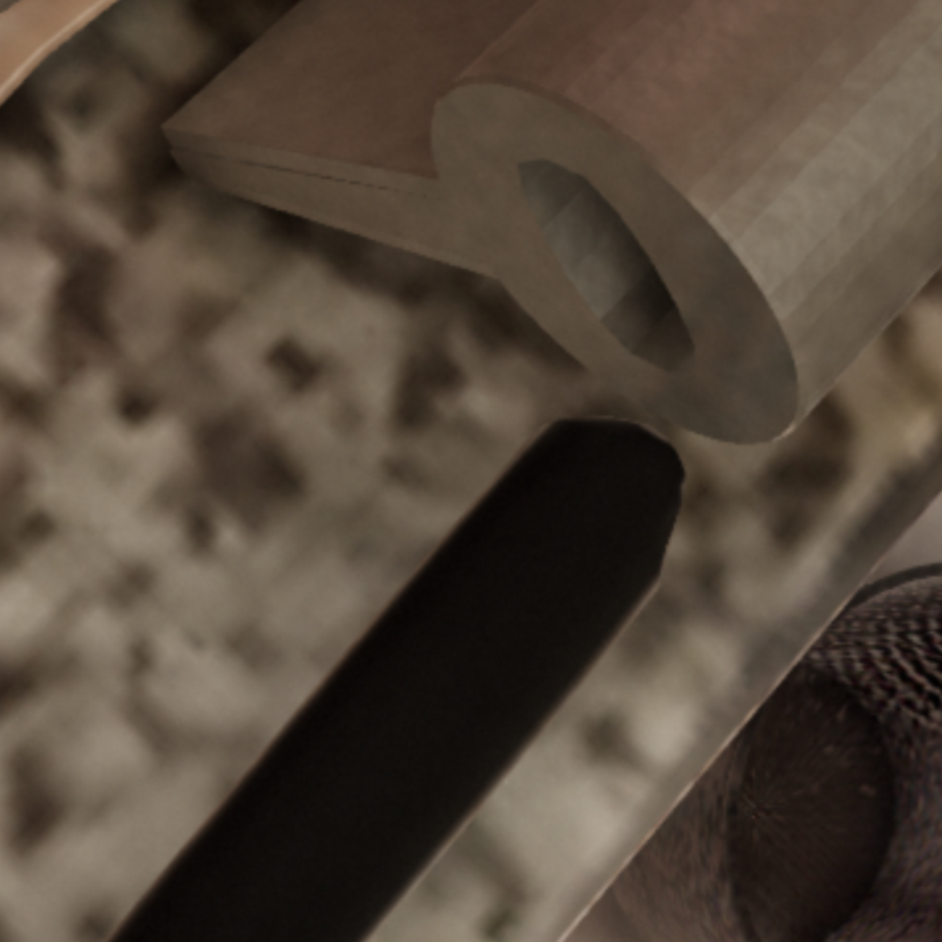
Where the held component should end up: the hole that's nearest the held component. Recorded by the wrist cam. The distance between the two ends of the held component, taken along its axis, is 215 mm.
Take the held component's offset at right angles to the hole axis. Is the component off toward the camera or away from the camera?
away from the camera

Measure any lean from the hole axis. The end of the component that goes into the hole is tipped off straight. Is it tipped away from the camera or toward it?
away

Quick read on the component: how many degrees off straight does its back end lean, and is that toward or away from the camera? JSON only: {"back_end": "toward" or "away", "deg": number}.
{"back_end": "toward", "deg": 15.0}

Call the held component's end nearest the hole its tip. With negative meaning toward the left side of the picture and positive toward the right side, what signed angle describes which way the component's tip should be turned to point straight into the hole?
+2.0°

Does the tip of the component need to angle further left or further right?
Further right

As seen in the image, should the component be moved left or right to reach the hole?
Left
